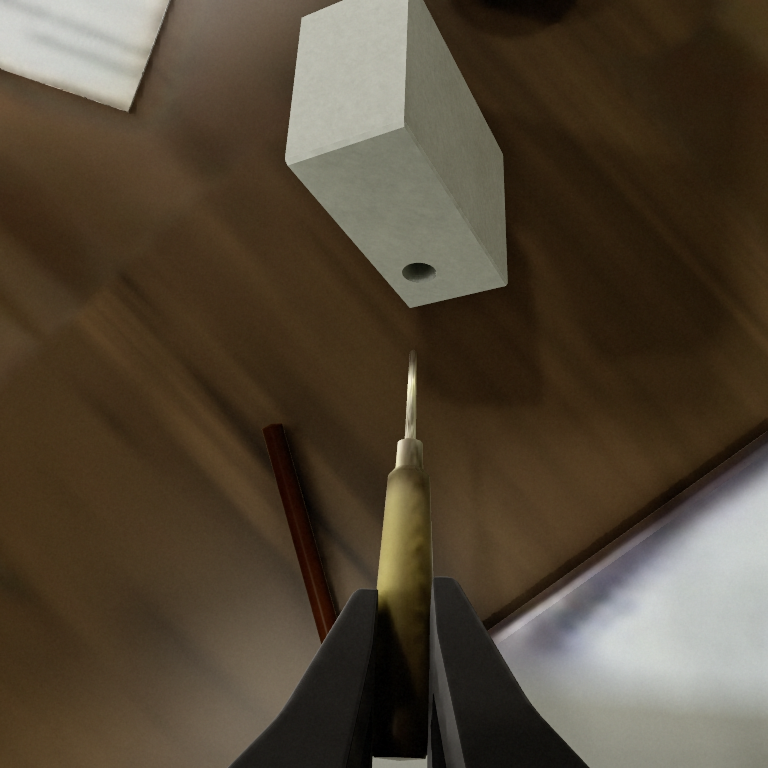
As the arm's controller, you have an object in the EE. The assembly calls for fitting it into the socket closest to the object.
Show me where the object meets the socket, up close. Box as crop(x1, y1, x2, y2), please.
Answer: crop(190, 190, 560, 560)
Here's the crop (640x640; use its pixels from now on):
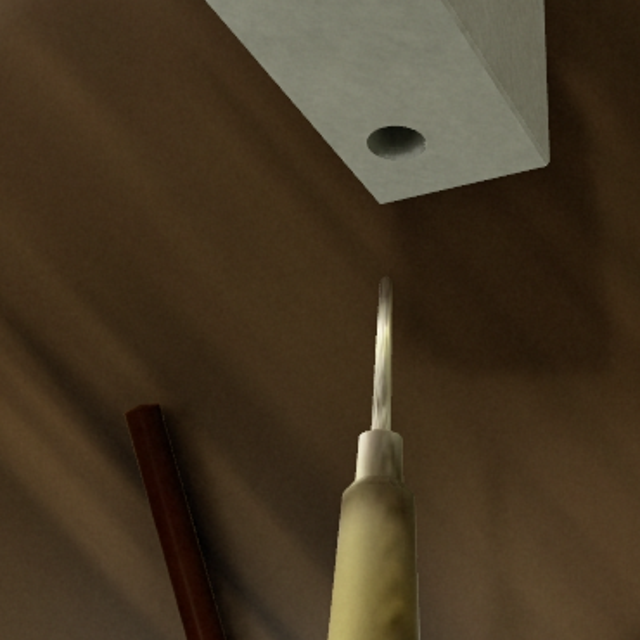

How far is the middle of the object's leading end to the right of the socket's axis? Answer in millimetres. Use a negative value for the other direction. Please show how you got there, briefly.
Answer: Leading end at x=386, y=275, socket at x=396, y=143
Gap along the axis ≈ 8.9 mm
Pushed straight in, it lands at x=388, y=196
Its miss has a component of 7.1 px left
Scale that way ≈ 10.5 px/mm
Offset = 7.1 / 10.5 = 0.7 mm
=> -0.7

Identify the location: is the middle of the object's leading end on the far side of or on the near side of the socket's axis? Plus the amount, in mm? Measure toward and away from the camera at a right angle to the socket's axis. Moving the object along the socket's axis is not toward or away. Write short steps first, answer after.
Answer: Leading end at x=386, y=275, socket at x=396, y=143
Gap along the axis ≈ 8.9 mm
Pushed straight in, it lands at x=388, y=196
Its miss has a component of 53.2 px to the far side
Scale that way ≈ 5.81 px/mm
Offset = 53.2 / 5.81 = 9.2 mm
=> 9.2 mm to the far side

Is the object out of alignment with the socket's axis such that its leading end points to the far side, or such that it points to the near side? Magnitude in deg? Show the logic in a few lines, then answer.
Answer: Leading end at x=386, y=275
30 mm back along its center line: x=377, y=582
If it were straight, that would be at x=378, y=580
The difference has a component of 1.9 px to the far side
At about 3.43 px/mm, that's 1.9 / 3.43 = 0.6 mm
Its back end leans asin(0.6 / 30) = 1° that way, so its leading end points to the near side
=> 1° to the near side

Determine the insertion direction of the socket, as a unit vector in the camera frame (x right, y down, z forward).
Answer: [0.04, -0.89, 0.45]

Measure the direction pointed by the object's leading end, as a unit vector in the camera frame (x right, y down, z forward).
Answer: [0.04, -0.90, 0.43]
